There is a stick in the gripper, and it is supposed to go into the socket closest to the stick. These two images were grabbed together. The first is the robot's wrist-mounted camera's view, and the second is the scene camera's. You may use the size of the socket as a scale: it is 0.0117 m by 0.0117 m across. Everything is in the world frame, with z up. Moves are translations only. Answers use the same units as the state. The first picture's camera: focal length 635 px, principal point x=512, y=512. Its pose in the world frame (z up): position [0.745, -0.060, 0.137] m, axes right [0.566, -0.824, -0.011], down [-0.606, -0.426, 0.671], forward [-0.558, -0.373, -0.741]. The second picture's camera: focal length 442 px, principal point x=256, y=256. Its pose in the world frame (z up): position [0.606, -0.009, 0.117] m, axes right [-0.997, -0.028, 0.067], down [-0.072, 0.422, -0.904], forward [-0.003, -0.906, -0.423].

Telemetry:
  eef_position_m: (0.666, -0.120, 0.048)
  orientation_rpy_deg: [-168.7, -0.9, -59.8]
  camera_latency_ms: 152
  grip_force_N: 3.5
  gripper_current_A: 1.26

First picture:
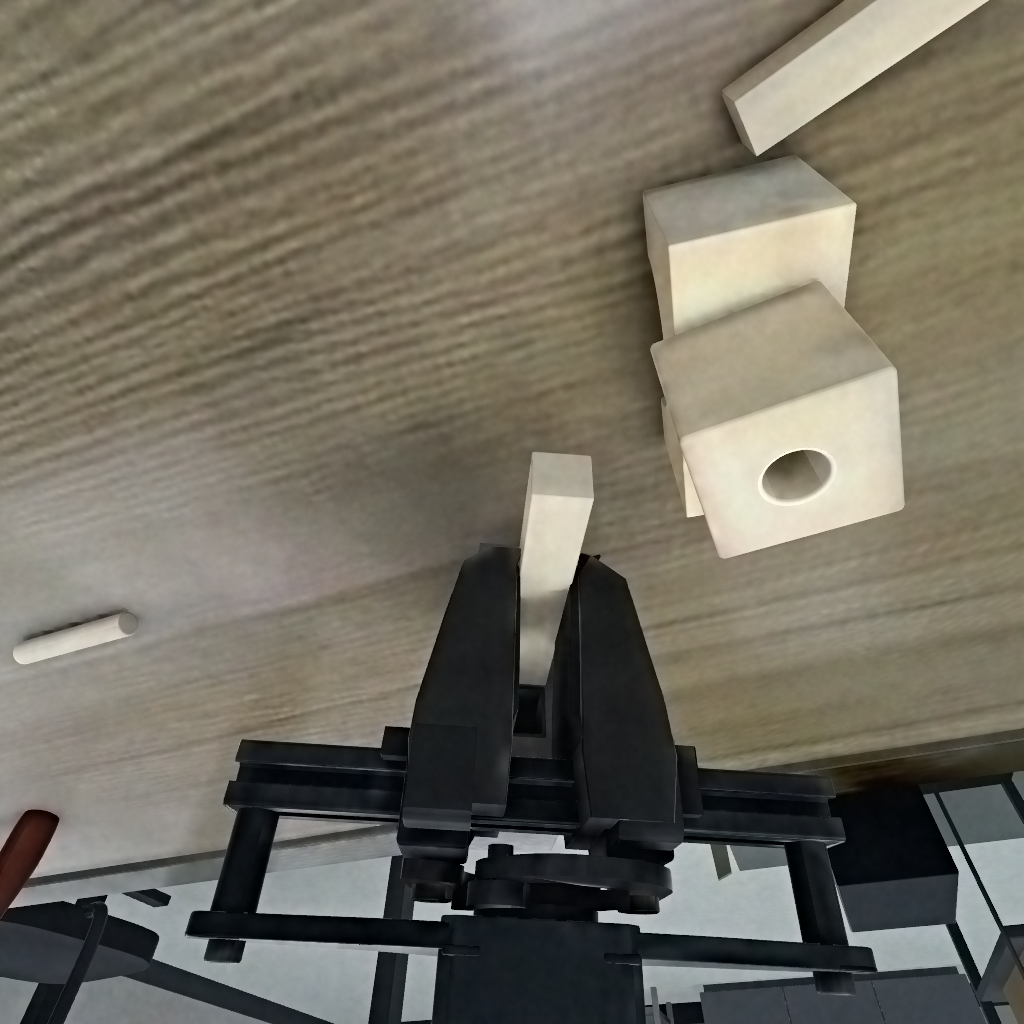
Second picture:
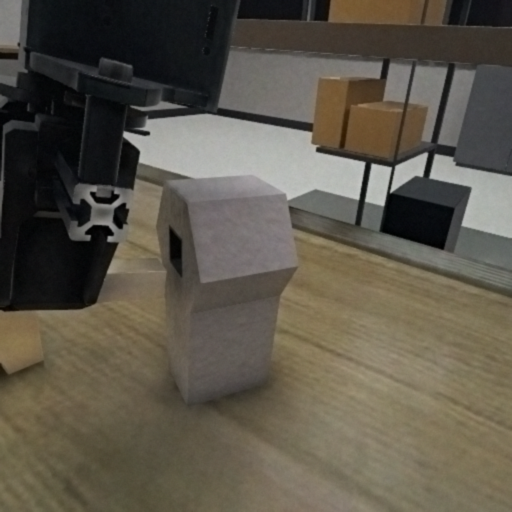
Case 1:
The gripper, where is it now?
(0.666, -0.120, 0.048)
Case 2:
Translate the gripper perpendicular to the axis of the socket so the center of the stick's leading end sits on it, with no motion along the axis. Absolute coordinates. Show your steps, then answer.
Now at (0.666, -0.120, 0.048)
Move by (-0.001, 0.001, 0.010)
x: 0.666 - 0.001 = 0.665
y: -0.120 + 0.001 = -0.119
z: 0.048 + 0.010 = 0.058
Answer: (0.665, -0.119, 0.058)
